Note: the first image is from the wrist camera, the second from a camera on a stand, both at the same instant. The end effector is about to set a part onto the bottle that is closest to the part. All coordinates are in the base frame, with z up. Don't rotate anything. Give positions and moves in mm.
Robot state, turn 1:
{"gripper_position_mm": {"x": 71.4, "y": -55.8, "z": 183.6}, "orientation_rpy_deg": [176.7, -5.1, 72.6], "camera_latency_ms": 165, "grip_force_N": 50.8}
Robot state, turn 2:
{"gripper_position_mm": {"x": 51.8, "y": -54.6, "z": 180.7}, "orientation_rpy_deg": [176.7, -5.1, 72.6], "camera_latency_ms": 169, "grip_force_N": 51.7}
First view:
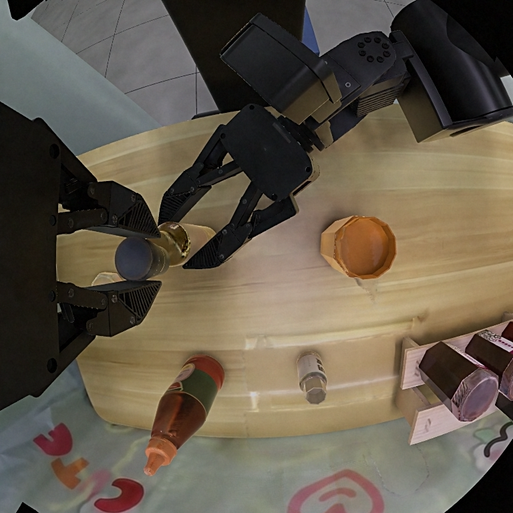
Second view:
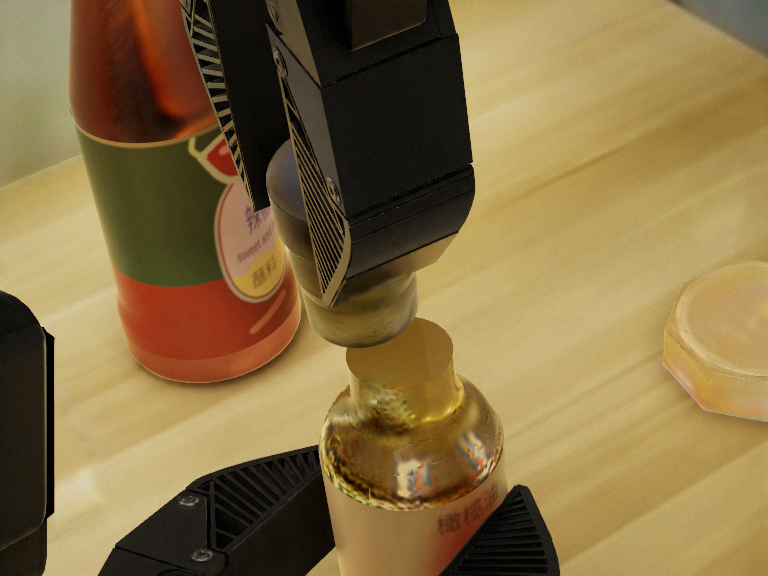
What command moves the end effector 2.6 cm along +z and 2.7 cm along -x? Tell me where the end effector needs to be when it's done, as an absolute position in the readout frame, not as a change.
{"x": 24.8, "y": -54.6, "z": 206.7}

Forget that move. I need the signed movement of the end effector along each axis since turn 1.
{"x": -19.6, "y": 1.2, "z": -2.9}

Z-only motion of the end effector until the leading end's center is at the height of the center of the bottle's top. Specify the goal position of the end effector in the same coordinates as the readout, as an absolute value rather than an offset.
{"x": 51.8, "y": -54.6, "z": 175.7}
